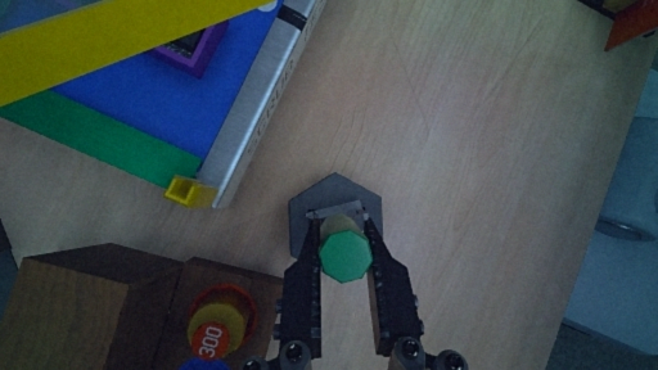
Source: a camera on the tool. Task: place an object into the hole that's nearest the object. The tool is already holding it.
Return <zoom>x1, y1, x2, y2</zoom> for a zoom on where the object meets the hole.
<zoom>250, 130, 430, 310</zoom>
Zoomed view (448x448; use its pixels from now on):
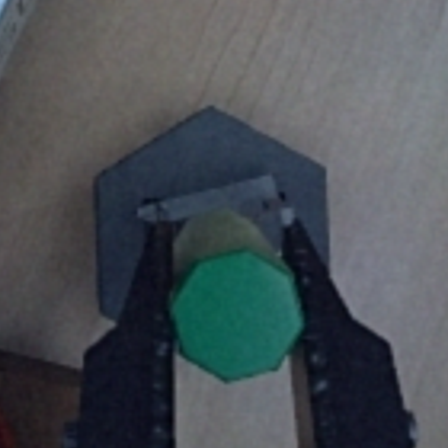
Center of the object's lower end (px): [213, 229]
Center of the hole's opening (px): [216, 239]
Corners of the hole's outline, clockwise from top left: [142, 198], [285, 192], [289, 279], [145, 288]
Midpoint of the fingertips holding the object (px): [225, 224]
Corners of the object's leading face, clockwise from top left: [134, 206], [271, 172], [291, 252], [154, 287]
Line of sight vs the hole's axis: 10.6°
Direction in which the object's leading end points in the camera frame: [-0.02, -0.01, 1.00]
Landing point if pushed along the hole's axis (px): [210, 228]
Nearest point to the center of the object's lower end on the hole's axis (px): [219, 240]
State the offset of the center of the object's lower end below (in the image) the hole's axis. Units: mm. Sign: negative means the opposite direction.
-3.2
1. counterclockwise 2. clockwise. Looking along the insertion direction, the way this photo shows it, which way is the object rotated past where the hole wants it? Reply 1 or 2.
1
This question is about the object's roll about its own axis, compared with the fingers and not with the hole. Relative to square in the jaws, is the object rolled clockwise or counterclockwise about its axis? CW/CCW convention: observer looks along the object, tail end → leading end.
Counterclockwise
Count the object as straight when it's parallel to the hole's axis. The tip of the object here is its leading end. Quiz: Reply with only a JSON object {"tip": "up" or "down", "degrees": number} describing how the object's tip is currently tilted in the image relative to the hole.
{"tip": "up", "degrees": 3.1}
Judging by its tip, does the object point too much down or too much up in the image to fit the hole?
up
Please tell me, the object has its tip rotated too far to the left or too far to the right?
Too far to the right.
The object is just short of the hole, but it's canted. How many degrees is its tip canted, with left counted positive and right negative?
-7.5°
